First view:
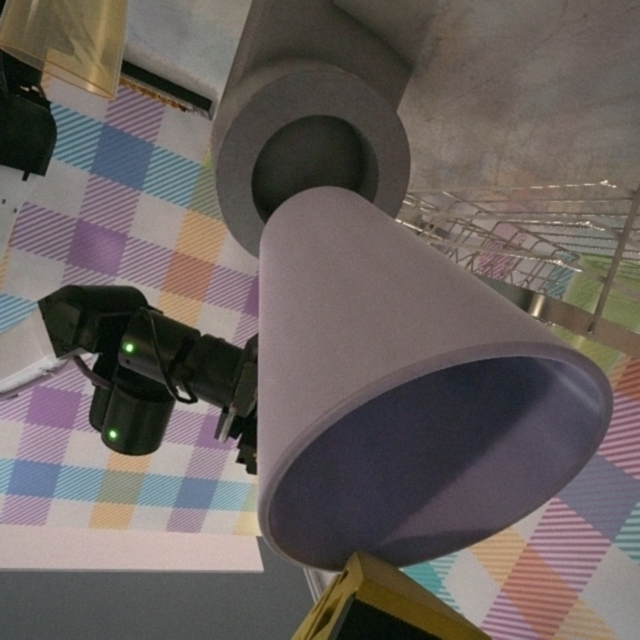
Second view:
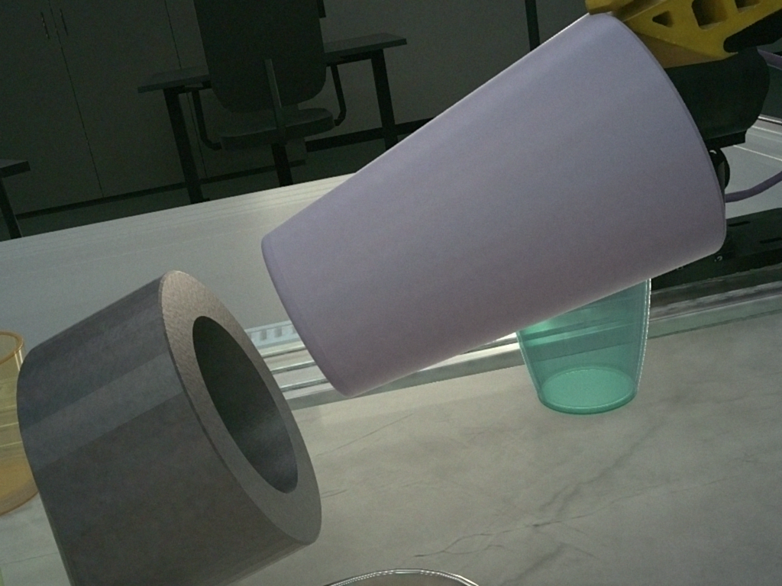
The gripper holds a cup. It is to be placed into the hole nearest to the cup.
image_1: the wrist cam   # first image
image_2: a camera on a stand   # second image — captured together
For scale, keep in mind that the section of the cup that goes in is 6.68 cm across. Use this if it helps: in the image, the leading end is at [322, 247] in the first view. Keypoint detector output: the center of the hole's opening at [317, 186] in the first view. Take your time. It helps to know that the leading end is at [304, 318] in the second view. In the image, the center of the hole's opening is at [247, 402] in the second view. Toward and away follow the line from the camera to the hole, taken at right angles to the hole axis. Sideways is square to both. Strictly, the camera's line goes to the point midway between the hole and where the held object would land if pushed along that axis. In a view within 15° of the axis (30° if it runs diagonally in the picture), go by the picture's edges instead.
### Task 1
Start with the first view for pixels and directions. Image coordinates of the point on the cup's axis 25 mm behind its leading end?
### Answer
[334, 272]
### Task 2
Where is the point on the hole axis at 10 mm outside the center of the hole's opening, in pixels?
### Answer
[321, 193]
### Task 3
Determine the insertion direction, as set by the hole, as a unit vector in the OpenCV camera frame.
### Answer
[-0.24, -0.61, 0.76]
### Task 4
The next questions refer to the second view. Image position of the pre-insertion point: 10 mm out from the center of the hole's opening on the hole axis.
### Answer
[272, 389]
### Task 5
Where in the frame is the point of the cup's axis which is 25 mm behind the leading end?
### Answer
[370, 283]
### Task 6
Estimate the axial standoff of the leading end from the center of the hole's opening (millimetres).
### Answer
33.4
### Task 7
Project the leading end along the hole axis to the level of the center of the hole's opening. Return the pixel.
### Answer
[218, 365]
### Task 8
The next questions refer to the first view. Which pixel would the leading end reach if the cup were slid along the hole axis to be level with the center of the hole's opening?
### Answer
[307, 218]
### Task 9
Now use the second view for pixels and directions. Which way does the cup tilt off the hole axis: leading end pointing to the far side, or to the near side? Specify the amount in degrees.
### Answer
2 deg to the near side
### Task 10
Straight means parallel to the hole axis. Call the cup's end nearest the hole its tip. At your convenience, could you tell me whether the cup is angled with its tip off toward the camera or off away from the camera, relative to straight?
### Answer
Toward
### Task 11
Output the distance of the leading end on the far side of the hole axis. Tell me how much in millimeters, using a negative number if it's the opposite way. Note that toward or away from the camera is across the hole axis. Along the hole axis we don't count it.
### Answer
-9.5
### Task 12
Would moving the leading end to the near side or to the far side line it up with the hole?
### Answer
far side
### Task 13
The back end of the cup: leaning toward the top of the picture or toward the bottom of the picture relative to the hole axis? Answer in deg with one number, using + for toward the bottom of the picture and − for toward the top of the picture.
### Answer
0
